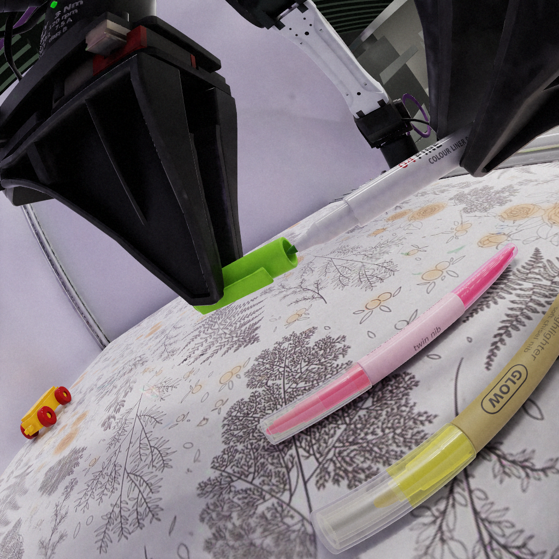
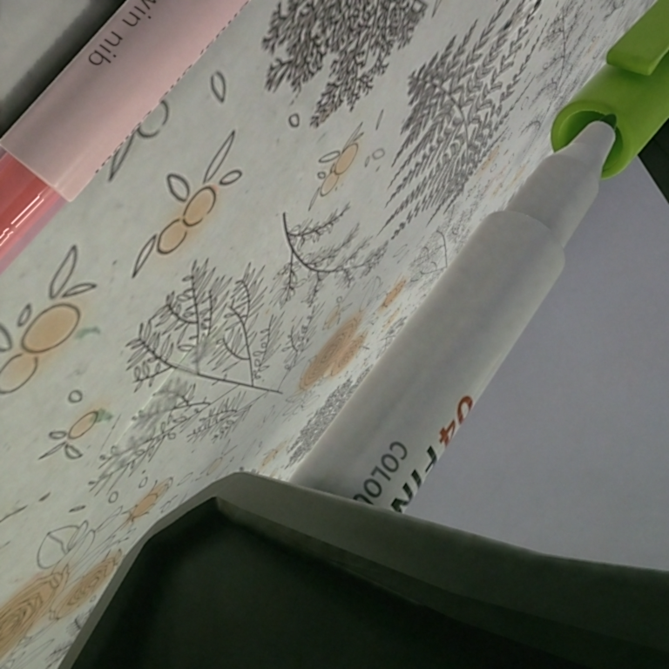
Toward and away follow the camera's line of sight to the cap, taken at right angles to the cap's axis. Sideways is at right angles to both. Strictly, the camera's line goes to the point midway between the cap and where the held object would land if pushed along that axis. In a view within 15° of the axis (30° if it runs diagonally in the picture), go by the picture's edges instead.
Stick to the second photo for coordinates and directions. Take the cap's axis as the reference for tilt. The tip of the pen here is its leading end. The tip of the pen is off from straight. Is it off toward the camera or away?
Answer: toward
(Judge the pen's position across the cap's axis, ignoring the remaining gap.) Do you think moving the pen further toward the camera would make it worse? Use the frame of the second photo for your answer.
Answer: Yes
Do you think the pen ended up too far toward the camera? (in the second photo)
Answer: Yes
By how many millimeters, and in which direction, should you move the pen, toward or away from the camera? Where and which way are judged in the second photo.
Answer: 5.3 mm away from the camera
